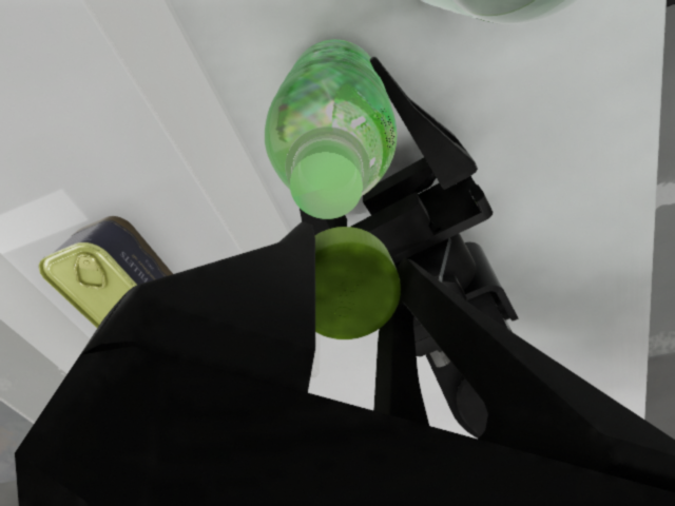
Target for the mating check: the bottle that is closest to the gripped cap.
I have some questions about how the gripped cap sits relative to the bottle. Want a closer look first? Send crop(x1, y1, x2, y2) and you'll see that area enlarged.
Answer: crop(220, 60, 480, 320)
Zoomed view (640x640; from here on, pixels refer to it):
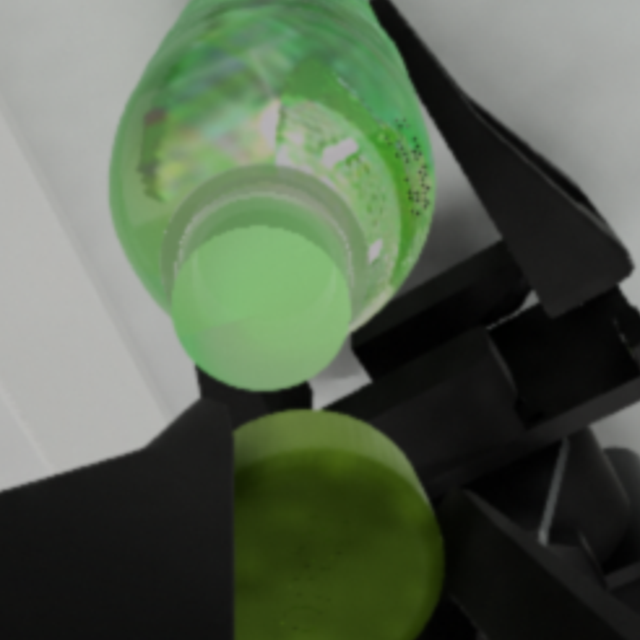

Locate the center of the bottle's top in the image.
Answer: (260, 313)

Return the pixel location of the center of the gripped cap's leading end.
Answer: (303, 526)

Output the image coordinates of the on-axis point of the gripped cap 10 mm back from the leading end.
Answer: (310, 564)

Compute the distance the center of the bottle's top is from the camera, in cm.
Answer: 14.0 cm

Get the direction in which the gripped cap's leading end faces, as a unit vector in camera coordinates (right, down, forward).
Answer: [-0.07, -0.38, 0.92]

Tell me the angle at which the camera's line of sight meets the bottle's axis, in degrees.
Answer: 25

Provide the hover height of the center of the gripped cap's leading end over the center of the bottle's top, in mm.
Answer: 32.9

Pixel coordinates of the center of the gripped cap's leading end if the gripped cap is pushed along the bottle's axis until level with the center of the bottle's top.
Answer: (305, 392)

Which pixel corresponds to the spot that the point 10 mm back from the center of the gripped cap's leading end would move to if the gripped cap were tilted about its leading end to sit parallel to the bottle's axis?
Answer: (302, 580)

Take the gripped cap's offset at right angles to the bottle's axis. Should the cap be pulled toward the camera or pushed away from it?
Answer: pulled

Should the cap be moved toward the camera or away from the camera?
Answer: toward the camera

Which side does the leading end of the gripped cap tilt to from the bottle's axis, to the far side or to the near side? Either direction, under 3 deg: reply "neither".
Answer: far side

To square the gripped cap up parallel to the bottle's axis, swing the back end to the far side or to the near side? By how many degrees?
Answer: 13 deg to the far side

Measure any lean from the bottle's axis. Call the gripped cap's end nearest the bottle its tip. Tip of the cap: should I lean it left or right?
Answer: Right.

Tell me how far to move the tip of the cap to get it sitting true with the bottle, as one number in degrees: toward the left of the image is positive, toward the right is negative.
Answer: -5°

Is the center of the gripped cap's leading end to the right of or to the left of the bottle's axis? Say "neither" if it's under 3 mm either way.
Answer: right

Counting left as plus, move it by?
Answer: 7.3 mm
